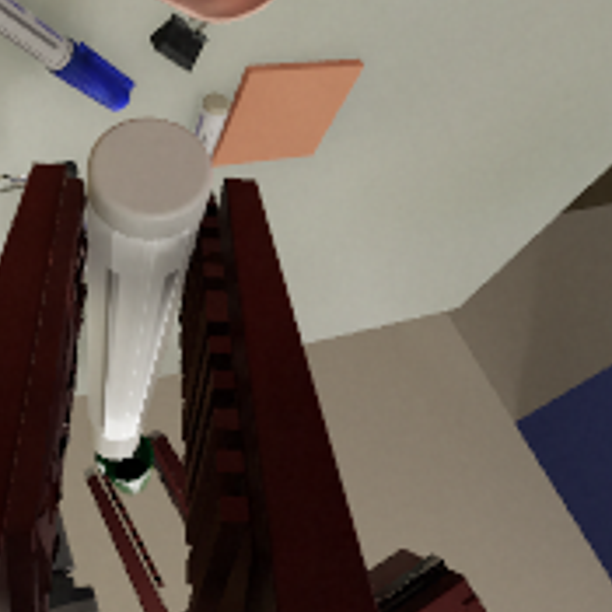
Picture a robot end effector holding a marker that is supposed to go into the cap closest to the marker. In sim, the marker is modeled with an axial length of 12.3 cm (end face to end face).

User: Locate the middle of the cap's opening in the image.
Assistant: (127, 455)
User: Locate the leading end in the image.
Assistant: (114, 434)
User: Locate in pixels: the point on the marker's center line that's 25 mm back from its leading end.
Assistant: (118, 409)
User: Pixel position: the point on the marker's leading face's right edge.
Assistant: (140, 434)
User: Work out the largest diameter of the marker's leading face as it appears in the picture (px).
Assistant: 51 px
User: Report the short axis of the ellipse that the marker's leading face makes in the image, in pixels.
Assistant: 50 px
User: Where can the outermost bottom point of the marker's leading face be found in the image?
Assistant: (113, 460)
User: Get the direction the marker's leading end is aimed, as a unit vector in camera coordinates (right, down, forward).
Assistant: [-0.10, 0.44, 0.89]
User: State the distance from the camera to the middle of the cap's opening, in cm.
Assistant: 21.8 cm
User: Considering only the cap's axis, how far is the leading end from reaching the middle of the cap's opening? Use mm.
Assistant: Hard to tell from nearly end-on: roughly 12 to 35 mm. A side view would settle it.
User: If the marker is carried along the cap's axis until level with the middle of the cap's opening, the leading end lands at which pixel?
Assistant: (119, 454)
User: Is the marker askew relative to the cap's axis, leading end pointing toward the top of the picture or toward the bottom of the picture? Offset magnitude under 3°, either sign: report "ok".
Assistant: ok
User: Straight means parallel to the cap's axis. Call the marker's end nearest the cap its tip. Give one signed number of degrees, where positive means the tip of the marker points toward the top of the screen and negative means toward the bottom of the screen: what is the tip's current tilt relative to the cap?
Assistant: -2
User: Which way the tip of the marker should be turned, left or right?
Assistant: It should be turned to the right.
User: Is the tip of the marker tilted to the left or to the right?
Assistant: The tip is tilted to the left.
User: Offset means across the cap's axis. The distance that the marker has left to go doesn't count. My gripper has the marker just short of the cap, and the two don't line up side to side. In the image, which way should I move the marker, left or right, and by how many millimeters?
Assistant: Right, 2.4 mm
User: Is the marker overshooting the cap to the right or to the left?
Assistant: left
